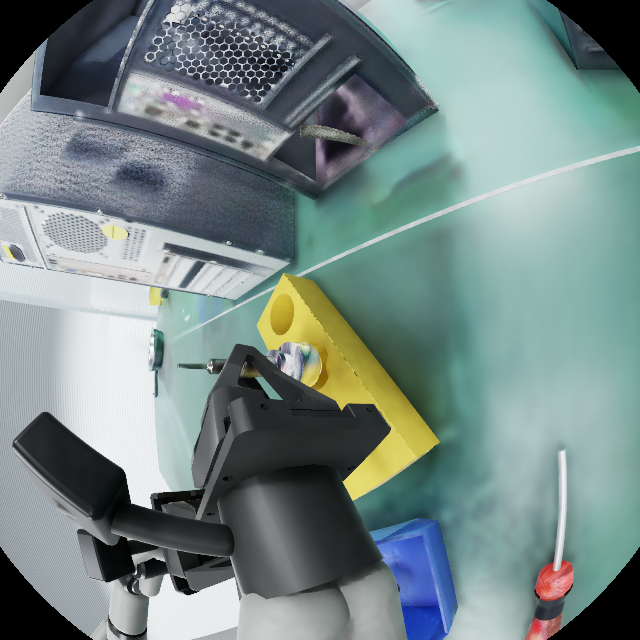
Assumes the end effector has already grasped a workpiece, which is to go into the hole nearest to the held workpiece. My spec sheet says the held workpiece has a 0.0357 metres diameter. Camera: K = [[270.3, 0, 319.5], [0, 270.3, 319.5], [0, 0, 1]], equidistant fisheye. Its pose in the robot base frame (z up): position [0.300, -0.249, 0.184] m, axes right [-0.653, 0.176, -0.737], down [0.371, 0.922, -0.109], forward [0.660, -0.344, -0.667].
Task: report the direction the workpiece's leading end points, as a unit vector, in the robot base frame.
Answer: [0.02, -0.03, -1.00]

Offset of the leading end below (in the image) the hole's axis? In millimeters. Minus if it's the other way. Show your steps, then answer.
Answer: Leading end at (310, 364), hole at (312, 366)
Gap along the axis ≈ 5.0 mm
Pushed straight in, it lands at (315, 364)
Its miss has a component of 1.1 px toward the top of the picture
Scale that way ≈ 1.21 px/mm
Offset = 1.1 / 1.21 = 0.9 mm
Answer: -0.9

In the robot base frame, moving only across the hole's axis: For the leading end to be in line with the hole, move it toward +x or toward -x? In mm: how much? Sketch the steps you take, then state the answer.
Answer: Move toward the bottom of the picture ≈ 0.9 mm, along [0.25, 0.97, 0.00]
Move further from the camera ≈ 3.9 mm, along [0.97, -0.25, 0.00]
x: 0.9 × 0.25 + 3.9 × 0.97 = 4.0 mm
Answer: +x, 4.0 mm

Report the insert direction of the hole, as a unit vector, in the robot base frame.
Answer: [0.00, 0.00, -1.00]

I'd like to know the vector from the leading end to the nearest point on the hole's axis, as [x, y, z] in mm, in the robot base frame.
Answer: [4.0, -0.1, 0.0]
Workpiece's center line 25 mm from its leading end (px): (285, 365)
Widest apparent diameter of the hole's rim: 50 px
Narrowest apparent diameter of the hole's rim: 33 px
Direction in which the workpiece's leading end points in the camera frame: [0.72, 0.09, 0.69]
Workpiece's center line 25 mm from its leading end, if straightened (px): (285, 364)
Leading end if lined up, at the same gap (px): (307, 366)
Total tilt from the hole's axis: 2 degrees
